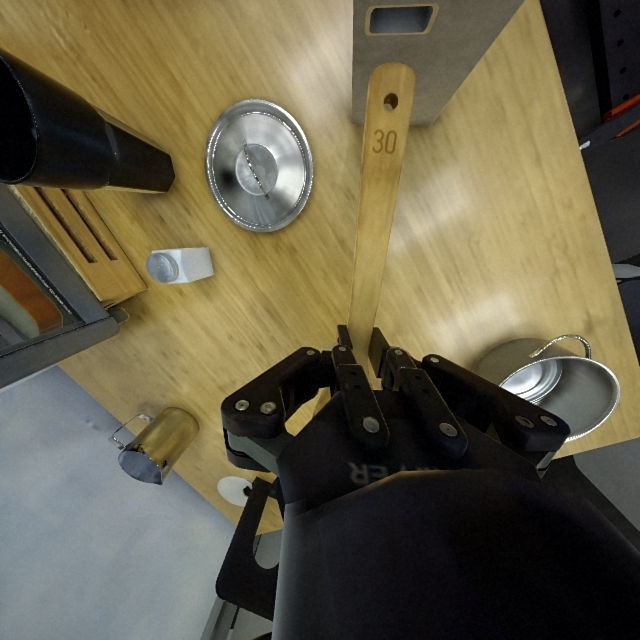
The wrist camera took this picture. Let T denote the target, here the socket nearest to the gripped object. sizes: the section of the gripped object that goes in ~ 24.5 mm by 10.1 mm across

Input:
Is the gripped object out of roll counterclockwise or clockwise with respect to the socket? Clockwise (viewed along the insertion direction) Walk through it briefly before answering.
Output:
Across its leading end, its midline runs from [379, 65] to [408, 68]
Matched to the socket, that would run from [378, 66] to [408, 66]
So it's rolled about 7° clockwise
=> Clockwise
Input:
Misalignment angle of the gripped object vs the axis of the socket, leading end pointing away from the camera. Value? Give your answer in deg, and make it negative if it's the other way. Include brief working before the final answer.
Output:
If it were straight, the gripped object would be seen about 63° from end-on
It's seen about 61° from end-on
Its rear end leans 63 - 61 = 2° towards the camera, so its leading end points away from the camera
=> 2
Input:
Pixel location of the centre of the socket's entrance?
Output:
[399, 20]
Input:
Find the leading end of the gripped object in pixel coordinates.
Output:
[393, 66]
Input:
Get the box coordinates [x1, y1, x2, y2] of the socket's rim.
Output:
[368, 5, 435, 33]
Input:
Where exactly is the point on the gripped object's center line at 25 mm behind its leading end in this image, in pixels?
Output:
[385, 124]
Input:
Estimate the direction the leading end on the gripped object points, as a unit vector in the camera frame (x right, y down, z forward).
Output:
[0.07, -0.94, -0.33]
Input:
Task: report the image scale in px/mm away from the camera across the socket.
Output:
1.8
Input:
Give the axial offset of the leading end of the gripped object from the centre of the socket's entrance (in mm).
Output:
16.2
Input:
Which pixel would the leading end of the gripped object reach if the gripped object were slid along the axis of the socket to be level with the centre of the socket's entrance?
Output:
[399, 23]
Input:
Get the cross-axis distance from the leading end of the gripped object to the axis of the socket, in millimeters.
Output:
1.7
